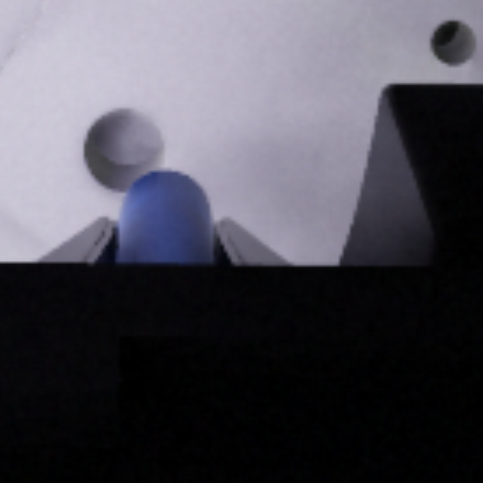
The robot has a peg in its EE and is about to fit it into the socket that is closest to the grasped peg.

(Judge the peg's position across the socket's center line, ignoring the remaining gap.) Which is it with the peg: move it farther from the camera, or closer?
Move it farther from the camera, 4.0 mm.
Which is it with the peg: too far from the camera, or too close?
Too close to the camera, 4.0 mm.
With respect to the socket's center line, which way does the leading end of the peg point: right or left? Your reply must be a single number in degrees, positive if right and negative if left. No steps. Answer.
0
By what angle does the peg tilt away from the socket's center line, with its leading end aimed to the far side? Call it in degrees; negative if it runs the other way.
6
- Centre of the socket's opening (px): (124, 150)
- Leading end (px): (165, 217)
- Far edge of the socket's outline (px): (120, 192)
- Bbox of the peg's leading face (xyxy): [119, 168, 212, 267]
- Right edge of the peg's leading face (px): (212, 222)
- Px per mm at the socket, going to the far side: 4.9
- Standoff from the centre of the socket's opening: 36.2 mm
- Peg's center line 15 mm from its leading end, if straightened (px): (163, 263)
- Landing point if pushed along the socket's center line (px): (169, 135)
